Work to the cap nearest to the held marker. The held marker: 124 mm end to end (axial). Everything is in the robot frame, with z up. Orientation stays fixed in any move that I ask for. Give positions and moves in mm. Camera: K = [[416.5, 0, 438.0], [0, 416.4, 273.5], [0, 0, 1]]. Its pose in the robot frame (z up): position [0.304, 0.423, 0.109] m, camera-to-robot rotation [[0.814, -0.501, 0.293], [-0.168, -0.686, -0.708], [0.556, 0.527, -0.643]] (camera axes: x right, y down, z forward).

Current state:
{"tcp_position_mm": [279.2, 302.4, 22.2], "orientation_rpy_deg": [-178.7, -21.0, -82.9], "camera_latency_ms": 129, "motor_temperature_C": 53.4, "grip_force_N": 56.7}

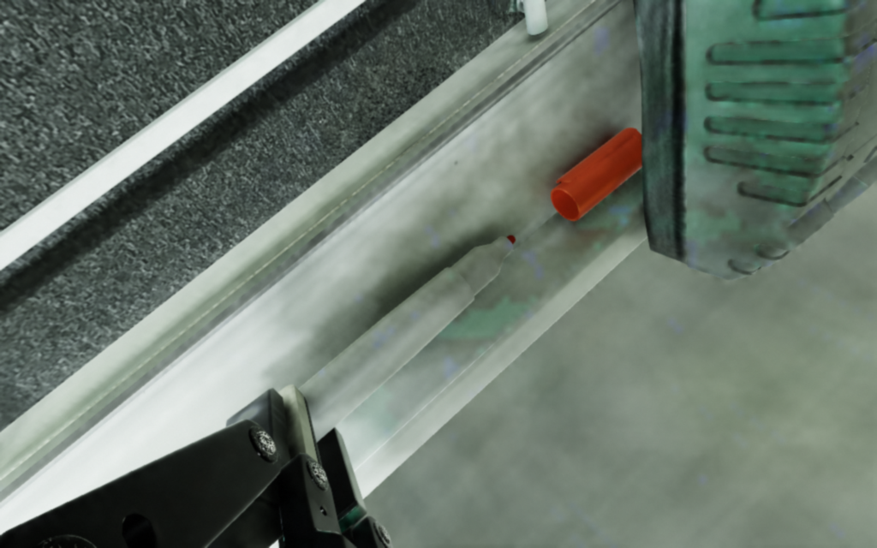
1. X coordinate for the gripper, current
279.2
